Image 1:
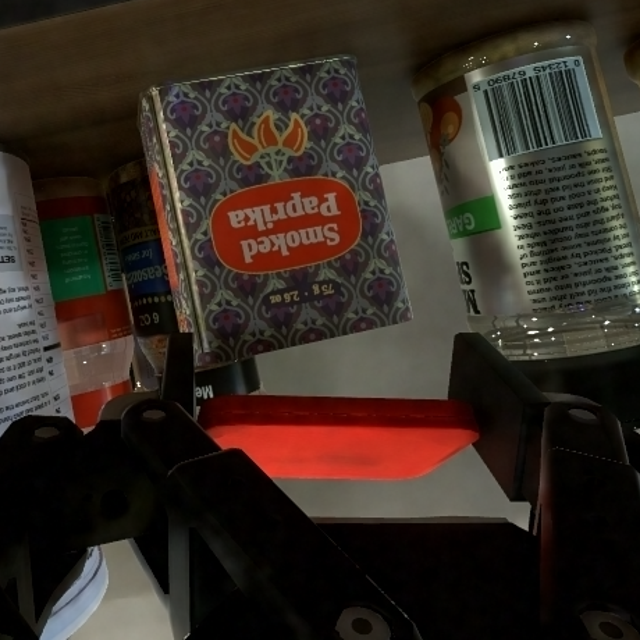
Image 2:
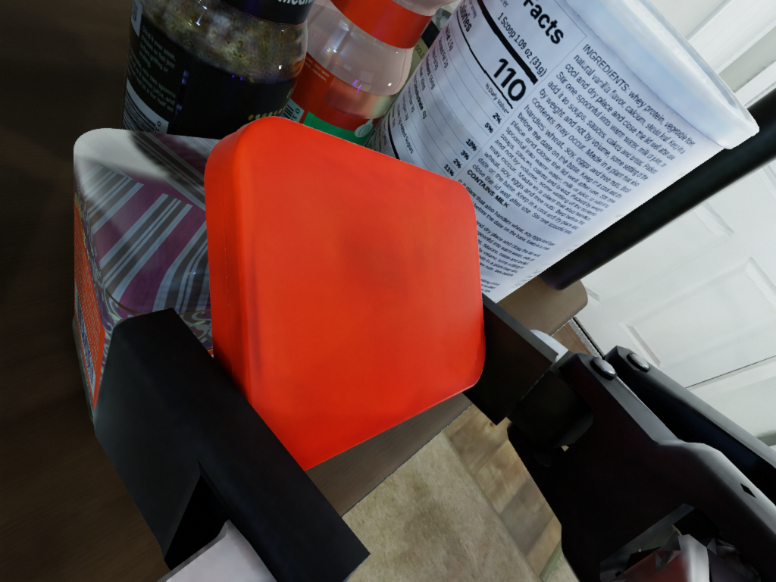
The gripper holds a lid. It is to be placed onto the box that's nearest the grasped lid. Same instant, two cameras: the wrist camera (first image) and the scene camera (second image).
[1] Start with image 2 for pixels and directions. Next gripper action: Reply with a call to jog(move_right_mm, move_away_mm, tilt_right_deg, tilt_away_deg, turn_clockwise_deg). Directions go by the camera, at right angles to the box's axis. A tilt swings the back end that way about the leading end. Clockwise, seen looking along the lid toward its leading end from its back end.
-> jog(-27.1, 17.7, -30, 10, -3)
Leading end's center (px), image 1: (321, 427)
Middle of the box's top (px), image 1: (292, 338)
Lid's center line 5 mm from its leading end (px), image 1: (324, 448)
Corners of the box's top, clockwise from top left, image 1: (184, 354), (366, 316), (423, 318), (195, 367)
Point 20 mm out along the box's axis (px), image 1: (306, 405)
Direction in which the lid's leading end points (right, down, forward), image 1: [0.00, -0.83, 0.56]
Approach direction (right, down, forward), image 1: [-0.20, -0.98, 0.08]
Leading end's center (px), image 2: (372, 289)
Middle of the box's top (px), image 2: (255, 214)
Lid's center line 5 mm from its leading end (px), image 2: (395, 288)
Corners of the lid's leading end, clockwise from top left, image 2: (196, 115), (448, 193), (461, 377), (220, 483)
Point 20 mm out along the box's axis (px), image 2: (286, 149)
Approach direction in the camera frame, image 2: [-0.52, 0.49, 0.70]
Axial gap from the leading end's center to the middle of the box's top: 19.7 mm
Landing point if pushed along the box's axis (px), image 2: (326, 335)
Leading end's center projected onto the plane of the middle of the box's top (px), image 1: (305, 348)
